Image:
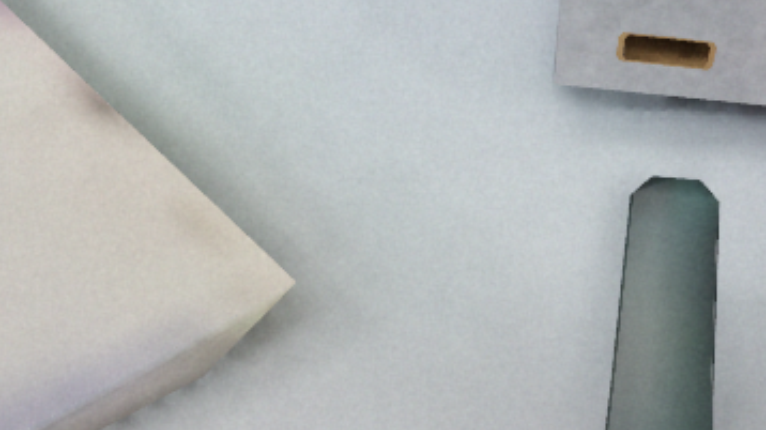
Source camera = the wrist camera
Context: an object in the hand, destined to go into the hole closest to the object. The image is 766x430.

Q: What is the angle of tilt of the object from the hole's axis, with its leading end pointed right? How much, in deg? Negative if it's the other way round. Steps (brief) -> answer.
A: Leading end at (676,183)
20 mm back along its center line: (665,342)
If it were straight, that would be at (686,319)
The difference has a component of 23.0 px left
At about 10.11 px/mm, that's 23.0 / 10.11 = 2.3 mm
Its rear end leans asin(2.3 / 20) = 7° that way, so its leading end points right
Answer: 7
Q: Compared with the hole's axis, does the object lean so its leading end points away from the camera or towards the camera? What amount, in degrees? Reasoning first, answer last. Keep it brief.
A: If it were straight, the object would be seen about 42° from end-on
It's seen about 53° from end-on
Its rear end leans 53 - 42 = 11° away from the camera, so its leading end points towards the camera
Answer: 11 degrees towards
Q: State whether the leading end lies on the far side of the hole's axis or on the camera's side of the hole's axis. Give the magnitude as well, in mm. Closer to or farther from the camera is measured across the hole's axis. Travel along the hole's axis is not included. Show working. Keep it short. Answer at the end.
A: Leading end at (676,183), hole at (666,51)
Gap along the axis ≈ 27.4 mm
Pushed straight in, it lands at (666,49)
Its miss has a component of 1.6 px towards the camera
Scale that way ≈ 6.2 px/mm
Offset = 1.6 / 6.2 = 0.3 mm
Answer: 0.3 mm to the camera's side
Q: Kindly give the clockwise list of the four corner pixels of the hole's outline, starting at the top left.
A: (625,33), (711,43), (705,68), (621,59)
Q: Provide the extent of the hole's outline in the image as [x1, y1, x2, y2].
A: [621, 33, 711, 68]
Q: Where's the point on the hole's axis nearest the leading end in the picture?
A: (676,184)
